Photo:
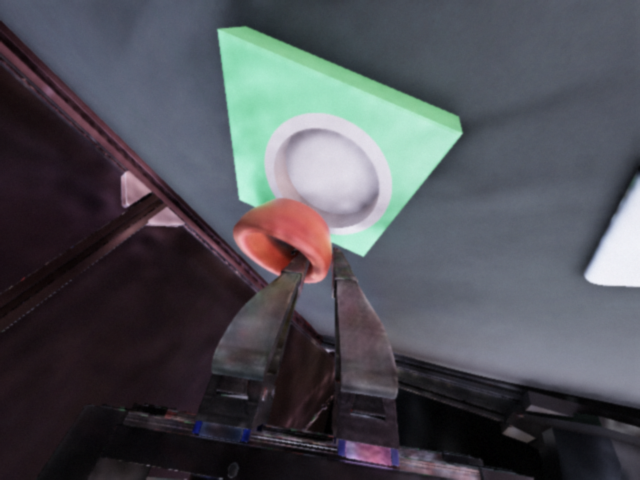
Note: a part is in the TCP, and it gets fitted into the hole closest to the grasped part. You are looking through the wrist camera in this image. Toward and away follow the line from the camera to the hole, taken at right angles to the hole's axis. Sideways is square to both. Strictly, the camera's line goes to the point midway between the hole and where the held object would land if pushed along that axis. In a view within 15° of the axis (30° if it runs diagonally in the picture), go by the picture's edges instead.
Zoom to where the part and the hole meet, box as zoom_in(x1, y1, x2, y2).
zoom_in(150, 60, 410, 320)
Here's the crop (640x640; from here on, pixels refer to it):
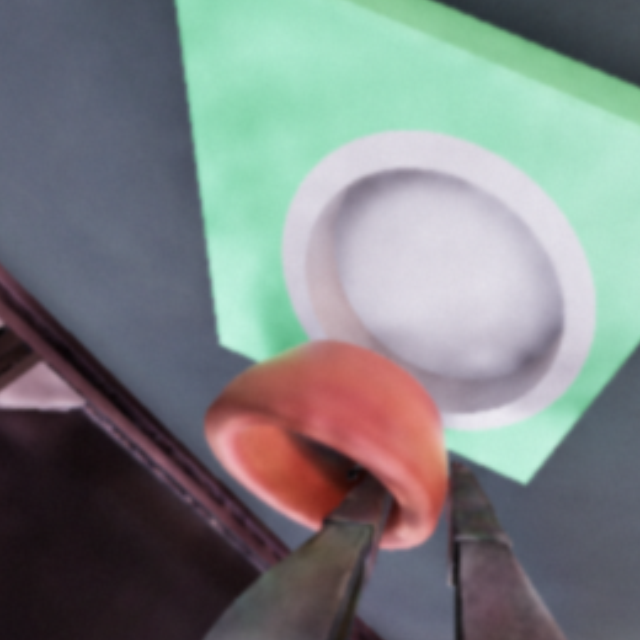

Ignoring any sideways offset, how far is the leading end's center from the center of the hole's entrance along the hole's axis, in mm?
10.0 mm

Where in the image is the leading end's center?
(363, 404)

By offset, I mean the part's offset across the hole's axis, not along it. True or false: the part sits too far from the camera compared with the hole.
True

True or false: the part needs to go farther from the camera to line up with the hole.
False

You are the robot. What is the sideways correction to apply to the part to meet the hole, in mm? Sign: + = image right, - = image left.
+1.4 mm

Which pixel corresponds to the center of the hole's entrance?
(426, 314)

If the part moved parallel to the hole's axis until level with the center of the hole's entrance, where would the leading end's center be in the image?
(376, 384)

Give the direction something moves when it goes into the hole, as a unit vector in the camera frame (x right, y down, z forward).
[0.35, -0.71, 0.61]

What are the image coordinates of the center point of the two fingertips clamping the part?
(425, 466)

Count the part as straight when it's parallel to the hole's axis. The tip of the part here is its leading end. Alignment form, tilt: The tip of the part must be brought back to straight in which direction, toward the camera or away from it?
The tip must be brought back 5.2° away from the camera.

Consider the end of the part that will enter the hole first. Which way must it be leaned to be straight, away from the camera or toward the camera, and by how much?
Away from the camera, 5.2°

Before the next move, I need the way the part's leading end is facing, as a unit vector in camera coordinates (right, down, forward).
[0.35, -0.77, 0.53]
